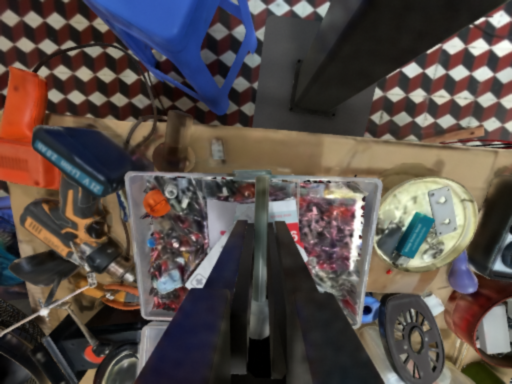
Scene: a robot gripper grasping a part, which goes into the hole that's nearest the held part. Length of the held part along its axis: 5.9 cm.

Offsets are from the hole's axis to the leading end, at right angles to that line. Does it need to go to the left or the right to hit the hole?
right
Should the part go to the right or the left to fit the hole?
It should go to the right.
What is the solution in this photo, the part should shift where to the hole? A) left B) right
B
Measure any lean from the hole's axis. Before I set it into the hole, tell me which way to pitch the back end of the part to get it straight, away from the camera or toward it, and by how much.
Toward the camera by 8°
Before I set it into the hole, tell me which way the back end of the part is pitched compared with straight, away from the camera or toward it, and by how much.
Away from the camera by 8°
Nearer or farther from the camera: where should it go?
nearer
